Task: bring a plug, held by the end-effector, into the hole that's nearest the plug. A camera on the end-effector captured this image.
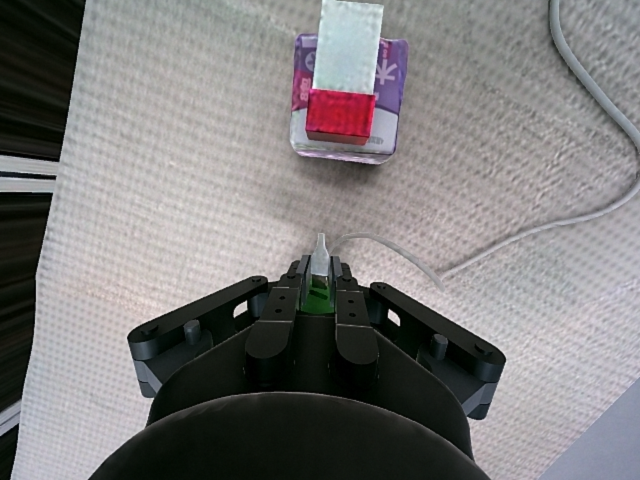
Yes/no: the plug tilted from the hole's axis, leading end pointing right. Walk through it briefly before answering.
Leading end at (319, 287)
30 mm back along its center line: (320, 251)
If it were straight, that would be at (330, 253)
The difference has a component of 9.3 px left
At about 1.3 px/mm, that's 9.3 / 1.3 = 7.2 mm
Its tail end leans asin(7.2 / 30) = 14° that way, so its leading end points right
Answer: yes
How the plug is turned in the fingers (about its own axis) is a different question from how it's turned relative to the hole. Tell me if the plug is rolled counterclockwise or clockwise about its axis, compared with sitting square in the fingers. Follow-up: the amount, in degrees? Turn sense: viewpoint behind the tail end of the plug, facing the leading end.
clockwise, 18 degrees
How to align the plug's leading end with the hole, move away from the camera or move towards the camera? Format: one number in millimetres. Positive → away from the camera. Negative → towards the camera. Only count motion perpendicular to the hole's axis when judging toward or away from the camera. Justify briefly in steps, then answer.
Leading end at (319, 287), hole at (318, 294)
Gap along the axis ≈ 5.0 mm
Pushed straight in, it lands at (318, 293)
Its miss has a component of 1.1 px away from the camera
Scale that way ≈ 0.58 px/mm
Offset = 1.1 / 0.58 = 1.9 mm
Answer: -1.9
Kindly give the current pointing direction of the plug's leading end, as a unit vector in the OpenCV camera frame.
[-0.03, 0.98, 0.20]
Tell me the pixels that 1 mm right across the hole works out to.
1.3
